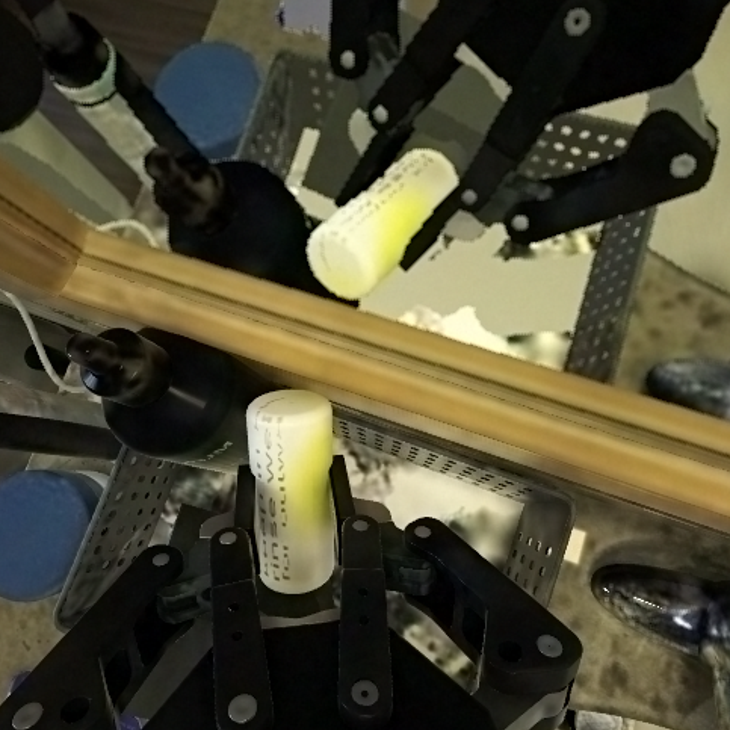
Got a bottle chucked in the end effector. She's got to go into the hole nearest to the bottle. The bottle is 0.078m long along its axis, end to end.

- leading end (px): (296, 572)
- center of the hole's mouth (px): (284, 597)
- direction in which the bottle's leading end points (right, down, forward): [0.02, 0.93, 0.36]

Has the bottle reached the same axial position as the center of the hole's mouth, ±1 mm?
no
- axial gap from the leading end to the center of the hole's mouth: 14.7 mm
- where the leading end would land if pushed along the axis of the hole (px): (284, 601)

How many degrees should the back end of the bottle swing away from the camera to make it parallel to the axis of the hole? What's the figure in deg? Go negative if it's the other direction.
13

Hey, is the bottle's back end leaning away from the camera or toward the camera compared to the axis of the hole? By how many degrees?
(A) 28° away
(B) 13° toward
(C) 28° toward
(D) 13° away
B

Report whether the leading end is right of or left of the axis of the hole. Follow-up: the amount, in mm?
0.6 mm right

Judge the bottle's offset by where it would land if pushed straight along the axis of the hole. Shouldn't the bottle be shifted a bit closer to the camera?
No

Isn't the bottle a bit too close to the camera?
Yes
